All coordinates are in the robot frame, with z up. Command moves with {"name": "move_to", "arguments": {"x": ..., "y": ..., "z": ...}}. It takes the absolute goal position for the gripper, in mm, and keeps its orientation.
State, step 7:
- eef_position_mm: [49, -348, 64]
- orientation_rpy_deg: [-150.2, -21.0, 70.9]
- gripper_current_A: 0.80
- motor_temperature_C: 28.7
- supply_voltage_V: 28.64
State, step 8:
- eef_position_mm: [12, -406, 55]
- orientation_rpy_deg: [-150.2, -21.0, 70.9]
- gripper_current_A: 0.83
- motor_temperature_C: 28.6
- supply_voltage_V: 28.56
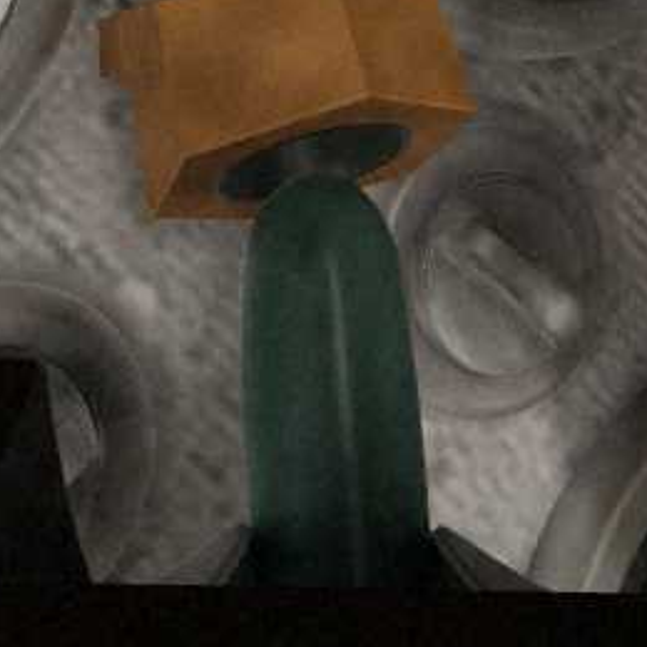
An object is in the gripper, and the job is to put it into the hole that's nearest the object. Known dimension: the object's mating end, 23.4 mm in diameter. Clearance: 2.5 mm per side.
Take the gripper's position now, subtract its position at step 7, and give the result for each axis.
[-37, -58, -9]
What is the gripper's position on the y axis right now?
-406
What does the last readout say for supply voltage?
28.56 V
